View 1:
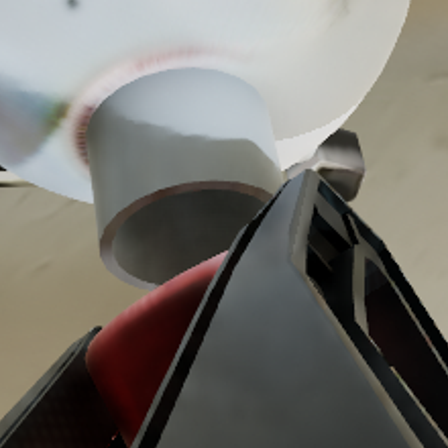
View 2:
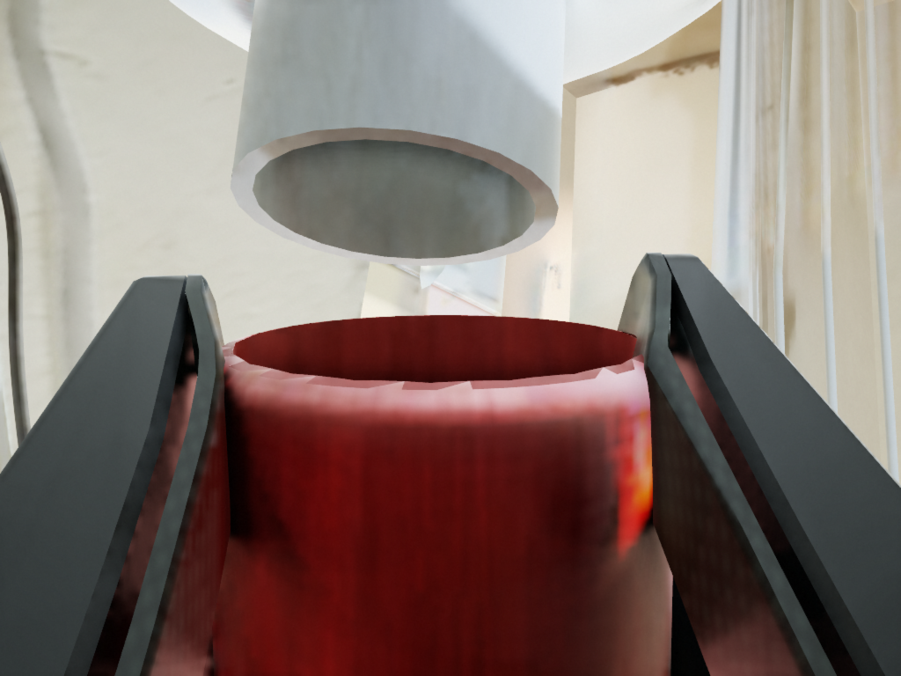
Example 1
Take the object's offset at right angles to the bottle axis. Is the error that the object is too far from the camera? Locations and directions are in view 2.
No
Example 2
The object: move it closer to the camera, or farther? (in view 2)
Farther
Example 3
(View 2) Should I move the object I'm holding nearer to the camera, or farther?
I should move it farther.
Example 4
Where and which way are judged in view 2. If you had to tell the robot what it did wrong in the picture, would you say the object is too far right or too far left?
I'd say it's too far right.
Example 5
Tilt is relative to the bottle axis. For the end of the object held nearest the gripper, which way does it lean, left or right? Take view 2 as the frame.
right
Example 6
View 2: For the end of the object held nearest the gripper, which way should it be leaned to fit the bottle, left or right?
left
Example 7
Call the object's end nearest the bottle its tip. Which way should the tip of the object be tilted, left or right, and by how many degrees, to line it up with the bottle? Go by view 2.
Right, 5.2 degrees
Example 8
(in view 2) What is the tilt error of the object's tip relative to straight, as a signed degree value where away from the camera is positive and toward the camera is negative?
-26.1°
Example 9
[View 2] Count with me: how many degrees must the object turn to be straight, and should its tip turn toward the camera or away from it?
26.1 degrees, away from the camera.
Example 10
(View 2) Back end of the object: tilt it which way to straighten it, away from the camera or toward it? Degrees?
Toward the camera, 26.1°
